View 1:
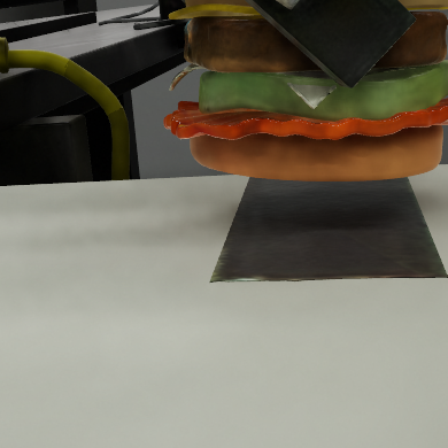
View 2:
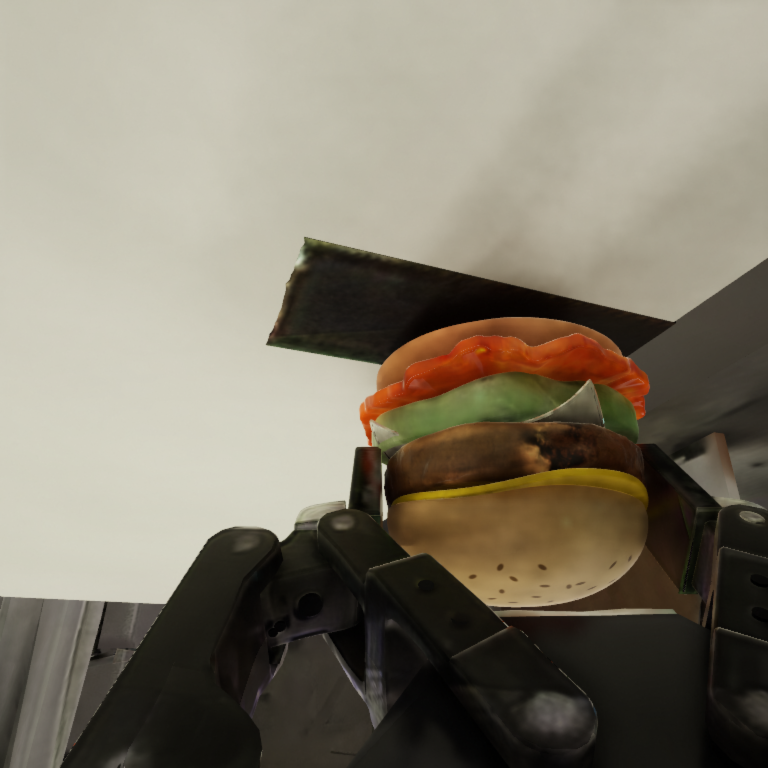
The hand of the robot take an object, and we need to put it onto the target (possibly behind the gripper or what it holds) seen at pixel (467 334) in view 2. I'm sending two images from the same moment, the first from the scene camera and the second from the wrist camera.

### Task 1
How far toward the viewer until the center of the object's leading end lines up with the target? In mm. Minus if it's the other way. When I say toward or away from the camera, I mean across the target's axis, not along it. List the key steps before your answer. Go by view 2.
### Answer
View 2: leading end at (492, 372), target at (467, 334)
View 1: leading end at (310, 159), target at (324, 211)
Let g be the gap along the axis, d the offset away from view 2's camera, and s the offset to the right in view 2
s ≈ 6.1 mm
In view 2 it looks 11.8 mm out along the axis: 0.84 g + 0.55 d - 0.01 s = 11.8
In view 1 it looks -3.3 mm across the axis (right is positive): 0.86 d - 0.51 s = -3.3
Solving: g = 14.3 mm, d = -0.2 mm
Answer: -0.2
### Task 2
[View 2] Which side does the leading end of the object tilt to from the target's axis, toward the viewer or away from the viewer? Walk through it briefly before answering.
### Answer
If it were straight, the object would be seen about 61° from end-on
It's seen about 66° from end-on
Its back end leans 66 - 61 = 5° away from the viewer, so its leading end points toward the viewer
Answer: Toward
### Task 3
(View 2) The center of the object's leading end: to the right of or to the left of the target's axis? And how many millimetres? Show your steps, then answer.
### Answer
Leading end at (492, 372), target at (467, 334)
Gap along the axis ≈ 14.3 mm
Pushed straight on, it lands at (487, 331)
Its miss has a component of 20.4 px to the right
Scale that way ≈ 3.33 px/mm
Offset = 20.4 / 3.33 = 6.1 mm
Answer: Right, 6.1 mm
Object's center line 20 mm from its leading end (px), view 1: (314, 88)
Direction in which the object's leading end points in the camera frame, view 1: [0.03, 0.96, 0.29]
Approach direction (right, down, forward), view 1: [0.12, 0.94, 0.30]
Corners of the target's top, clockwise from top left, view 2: (303, 236), (676, 322), (573, 398), (265, 345)
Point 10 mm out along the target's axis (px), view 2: (470, 362)
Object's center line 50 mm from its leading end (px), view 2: (511, 547)
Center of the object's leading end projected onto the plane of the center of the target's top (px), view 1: (312, 207)
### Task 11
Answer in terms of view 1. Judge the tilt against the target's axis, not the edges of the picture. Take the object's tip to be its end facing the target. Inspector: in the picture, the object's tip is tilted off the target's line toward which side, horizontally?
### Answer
Left
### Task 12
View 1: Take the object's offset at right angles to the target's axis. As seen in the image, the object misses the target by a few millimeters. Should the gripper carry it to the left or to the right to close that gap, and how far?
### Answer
To the right, 3.3 mm
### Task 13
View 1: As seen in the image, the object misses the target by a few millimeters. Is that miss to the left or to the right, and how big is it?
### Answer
To the left, 3.3 mm
